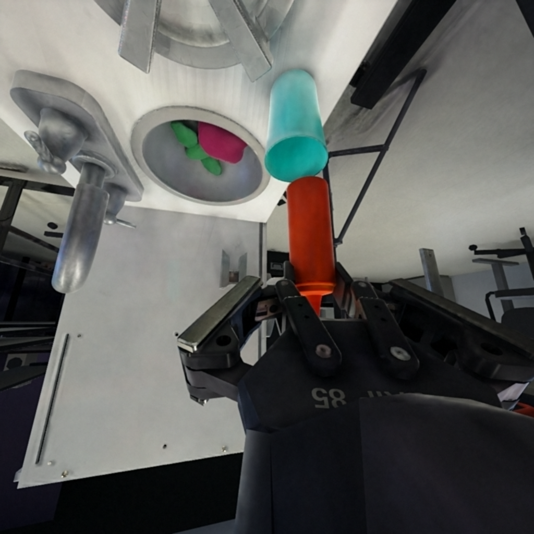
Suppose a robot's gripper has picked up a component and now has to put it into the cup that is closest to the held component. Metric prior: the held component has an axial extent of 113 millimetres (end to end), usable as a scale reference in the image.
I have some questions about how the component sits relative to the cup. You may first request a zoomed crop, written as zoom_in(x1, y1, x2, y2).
zoom_in(160, 70, 430, 340)
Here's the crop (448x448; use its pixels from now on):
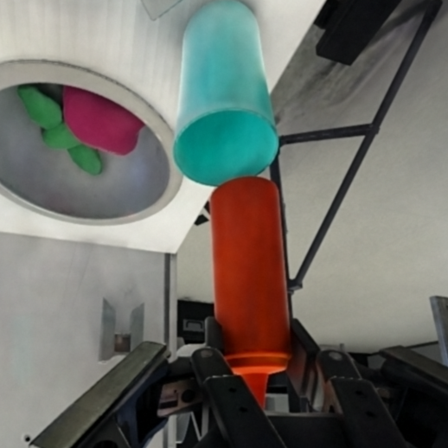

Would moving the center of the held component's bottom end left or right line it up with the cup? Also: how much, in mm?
8.2 mm left

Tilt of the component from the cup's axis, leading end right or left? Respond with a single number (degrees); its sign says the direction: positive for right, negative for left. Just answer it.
-1

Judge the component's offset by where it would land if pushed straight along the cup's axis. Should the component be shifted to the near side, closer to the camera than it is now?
Yes

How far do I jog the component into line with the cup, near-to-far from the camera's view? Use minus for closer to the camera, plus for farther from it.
-25.6 mm
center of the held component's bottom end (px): (243, 196)
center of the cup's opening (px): (224, 153)
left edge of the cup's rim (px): (175, 160)
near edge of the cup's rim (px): (221, 111)
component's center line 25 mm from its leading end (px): (245, 239)
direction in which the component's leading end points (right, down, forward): [-0.01, -0.97, 0.23]
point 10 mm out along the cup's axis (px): (225, 172)
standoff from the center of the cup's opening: 6.2 mm
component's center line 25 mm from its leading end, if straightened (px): (245, 239)
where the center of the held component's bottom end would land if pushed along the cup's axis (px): (242, 186)
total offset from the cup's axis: 26.9 mm
